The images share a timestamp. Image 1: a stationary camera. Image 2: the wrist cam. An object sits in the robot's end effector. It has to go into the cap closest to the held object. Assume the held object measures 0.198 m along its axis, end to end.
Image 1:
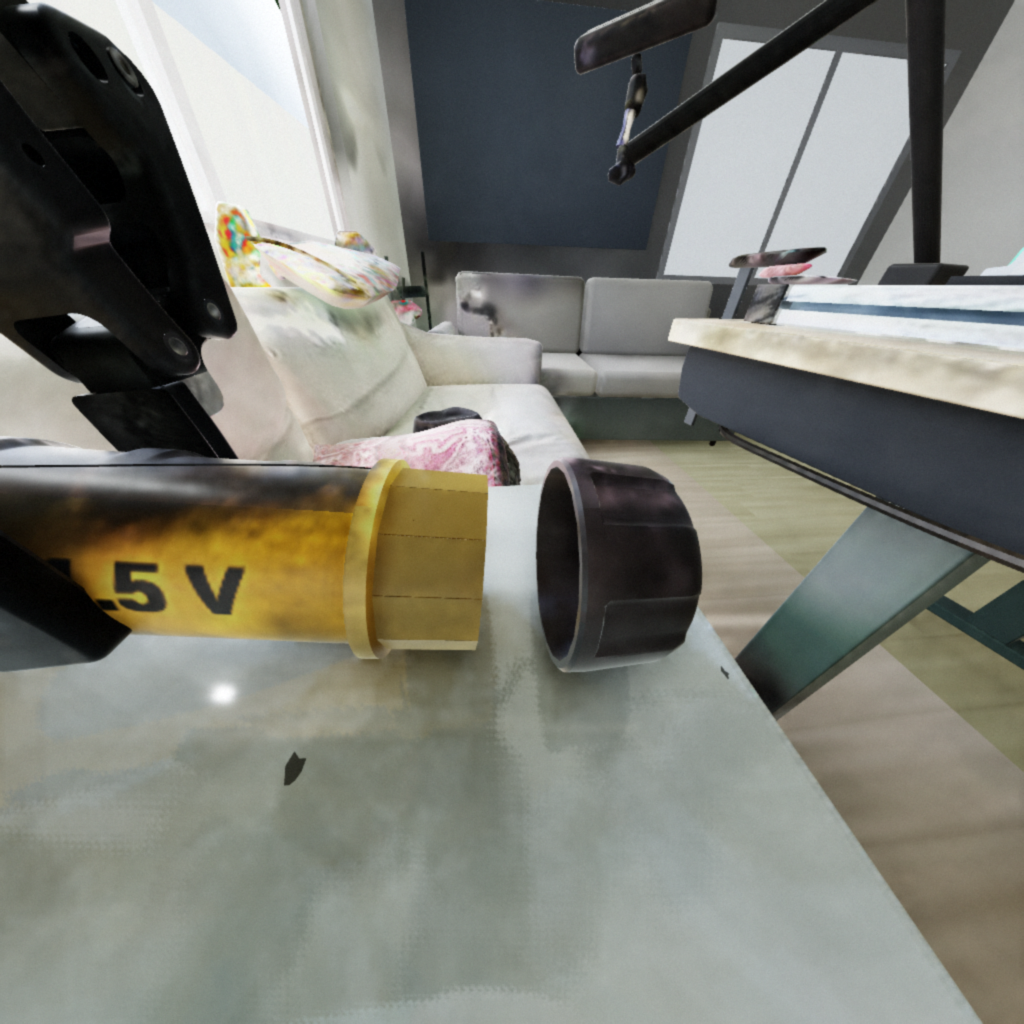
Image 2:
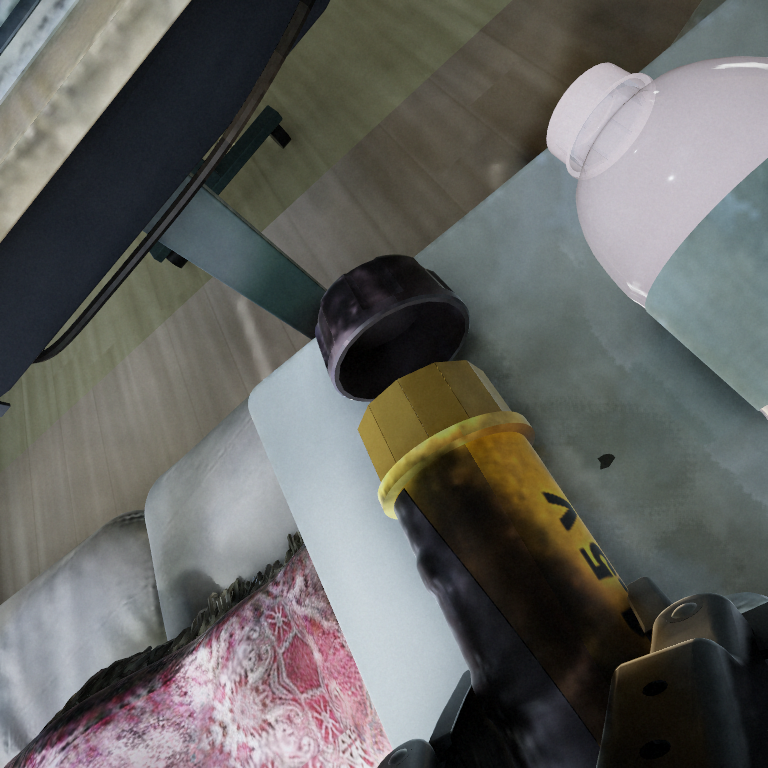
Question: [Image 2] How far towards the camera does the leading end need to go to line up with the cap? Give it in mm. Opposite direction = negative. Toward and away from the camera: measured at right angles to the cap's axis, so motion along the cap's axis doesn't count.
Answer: 5
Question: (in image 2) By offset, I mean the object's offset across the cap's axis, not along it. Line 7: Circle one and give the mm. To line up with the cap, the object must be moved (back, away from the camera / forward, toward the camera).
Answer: Forward, toward the camera, 5 mm
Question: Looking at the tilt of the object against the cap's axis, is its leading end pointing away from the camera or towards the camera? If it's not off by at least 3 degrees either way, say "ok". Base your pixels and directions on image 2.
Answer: Away
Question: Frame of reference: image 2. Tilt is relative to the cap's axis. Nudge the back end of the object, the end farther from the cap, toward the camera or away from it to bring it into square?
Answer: Away from it
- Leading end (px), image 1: [480, 558]
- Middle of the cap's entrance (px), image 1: [551, 559]
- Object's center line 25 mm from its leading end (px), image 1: [386, 554]
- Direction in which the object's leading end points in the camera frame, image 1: [0.99, 0.07, 0.13]
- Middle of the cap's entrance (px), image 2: [404, 355]
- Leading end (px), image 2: [422, 409]
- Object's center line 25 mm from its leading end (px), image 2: [459, 473]
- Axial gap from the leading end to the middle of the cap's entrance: 18 mm
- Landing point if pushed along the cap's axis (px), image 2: [398, 368]
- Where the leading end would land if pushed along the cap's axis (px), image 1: [546, 558]
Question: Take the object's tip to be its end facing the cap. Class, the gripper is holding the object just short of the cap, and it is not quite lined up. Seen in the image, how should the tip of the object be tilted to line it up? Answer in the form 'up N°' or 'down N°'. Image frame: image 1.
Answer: up 3°
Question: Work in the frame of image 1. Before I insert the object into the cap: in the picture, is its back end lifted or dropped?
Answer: Lifted
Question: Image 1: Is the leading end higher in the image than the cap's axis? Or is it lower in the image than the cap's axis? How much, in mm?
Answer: 0 mm
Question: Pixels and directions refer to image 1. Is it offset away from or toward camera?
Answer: Away
